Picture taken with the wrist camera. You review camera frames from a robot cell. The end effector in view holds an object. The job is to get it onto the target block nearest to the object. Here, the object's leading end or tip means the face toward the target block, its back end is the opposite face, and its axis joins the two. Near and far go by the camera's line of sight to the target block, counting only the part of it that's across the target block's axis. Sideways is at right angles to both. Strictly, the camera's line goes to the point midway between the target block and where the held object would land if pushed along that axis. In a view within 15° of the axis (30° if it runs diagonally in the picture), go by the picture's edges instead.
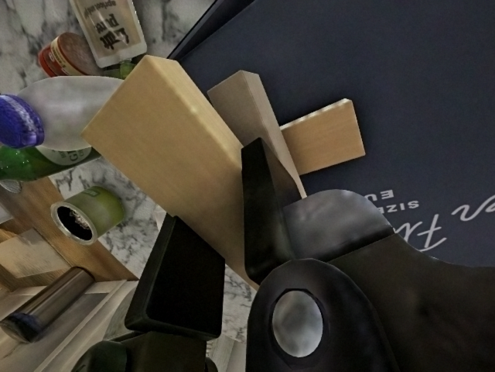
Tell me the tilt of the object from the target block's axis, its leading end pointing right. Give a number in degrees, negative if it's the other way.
-12

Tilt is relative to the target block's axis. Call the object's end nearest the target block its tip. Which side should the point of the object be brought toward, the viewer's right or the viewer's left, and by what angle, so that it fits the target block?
The viewer's right, 12°

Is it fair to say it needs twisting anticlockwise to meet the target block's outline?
No

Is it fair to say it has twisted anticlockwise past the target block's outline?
Yes

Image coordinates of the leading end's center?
(233, 191)

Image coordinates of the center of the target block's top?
(267, 178)

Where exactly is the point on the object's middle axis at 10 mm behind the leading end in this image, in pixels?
(229, 208)

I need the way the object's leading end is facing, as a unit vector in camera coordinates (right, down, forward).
[0.07, -0.49, 0.87]

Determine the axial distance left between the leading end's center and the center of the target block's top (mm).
14

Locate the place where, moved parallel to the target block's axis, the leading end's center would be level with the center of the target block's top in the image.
(245, 174)

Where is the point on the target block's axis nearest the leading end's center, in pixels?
(259, 196)

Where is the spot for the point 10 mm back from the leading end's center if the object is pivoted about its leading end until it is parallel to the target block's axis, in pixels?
(222, 207)

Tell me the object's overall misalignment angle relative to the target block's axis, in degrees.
12
